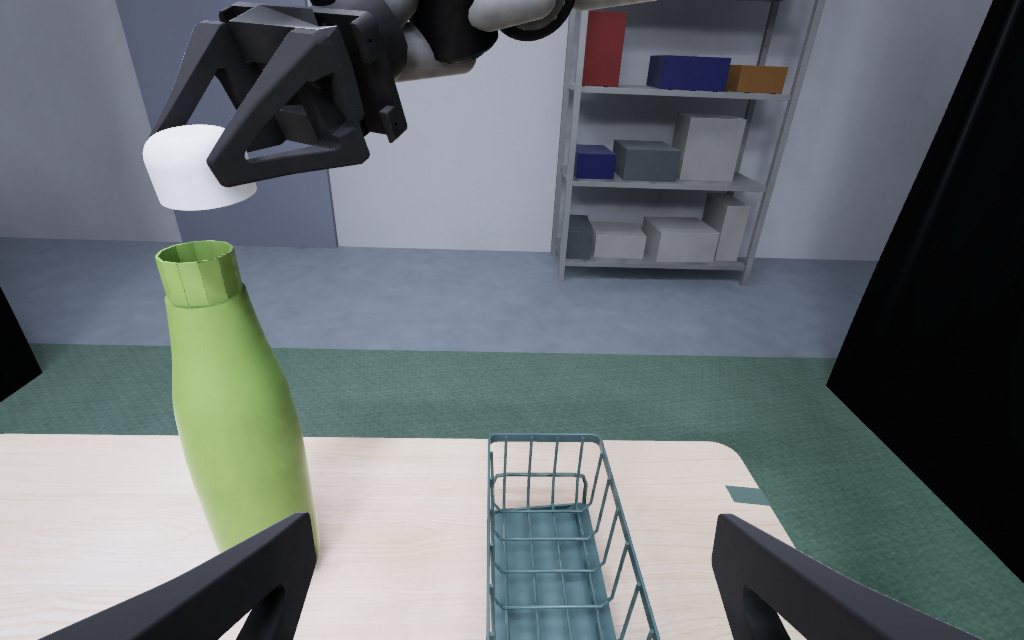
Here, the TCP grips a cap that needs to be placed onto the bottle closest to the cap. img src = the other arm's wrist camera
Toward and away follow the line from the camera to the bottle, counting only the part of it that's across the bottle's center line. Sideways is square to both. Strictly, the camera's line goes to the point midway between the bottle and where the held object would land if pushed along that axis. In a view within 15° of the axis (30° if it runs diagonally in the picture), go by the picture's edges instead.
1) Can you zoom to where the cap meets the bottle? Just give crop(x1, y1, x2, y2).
crop(120, 90, 340, 310)
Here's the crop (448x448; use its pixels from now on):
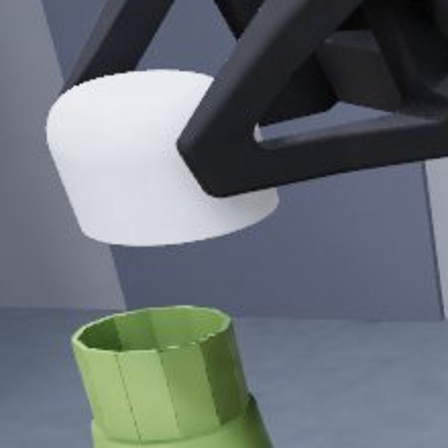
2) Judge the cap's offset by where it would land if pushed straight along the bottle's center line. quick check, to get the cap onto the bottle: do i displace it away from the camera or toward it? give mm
away from the camera, 20.1 mm
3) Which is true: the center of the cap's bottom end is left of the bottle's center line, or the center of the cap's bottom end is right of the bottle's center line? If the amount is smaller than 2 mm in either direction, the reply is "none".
Right
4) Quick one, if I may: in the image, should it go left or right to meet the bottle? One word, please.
left
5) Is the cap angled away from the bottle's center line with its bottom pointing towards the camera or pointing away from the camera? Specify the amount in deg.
5° away
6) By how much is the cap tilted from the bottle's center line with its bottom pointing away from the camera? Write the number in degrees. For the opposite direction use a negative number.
5
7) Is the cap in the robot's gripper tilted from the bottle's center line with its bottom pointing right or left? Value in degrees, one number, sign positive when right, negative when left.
5
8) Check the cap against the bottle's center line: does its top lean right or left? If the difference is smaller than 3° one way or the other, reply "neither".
Left
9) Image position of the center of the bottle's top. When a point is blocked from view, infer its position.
(153, 328)
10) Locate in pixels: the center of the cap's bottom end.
(183, 211)
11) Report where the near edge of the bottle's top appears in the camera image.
(157, 351)
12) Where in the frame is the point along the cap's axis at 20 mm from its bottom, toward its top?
(155, 129)
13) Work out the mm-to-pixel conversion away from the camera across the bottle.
1.2
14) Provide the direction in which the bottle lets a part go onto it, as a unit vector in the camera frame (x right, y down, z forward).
[-0.04, 0.89, 0.46]
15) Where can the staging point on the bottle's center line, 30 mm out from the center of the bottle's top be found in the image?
(123, 217)
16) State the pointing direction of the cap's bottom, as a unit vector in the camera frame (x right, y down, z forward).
[-0.02, 0.82, 0.57]
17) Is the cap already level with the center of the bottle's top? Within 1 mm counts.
No
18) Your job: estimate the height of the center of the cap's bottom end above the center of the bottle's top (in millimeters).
34.8
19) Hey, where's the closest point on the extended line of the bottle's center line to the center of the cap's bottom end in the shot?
(118, 198)
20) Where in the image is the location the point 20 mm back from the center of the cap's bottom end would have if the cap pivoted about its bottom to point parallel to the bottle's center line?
(162, 127)
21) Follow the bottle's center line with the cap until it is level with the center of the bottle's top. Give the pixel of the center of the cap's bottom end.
(215, 345)
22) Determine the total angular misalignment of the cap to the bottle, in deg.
7
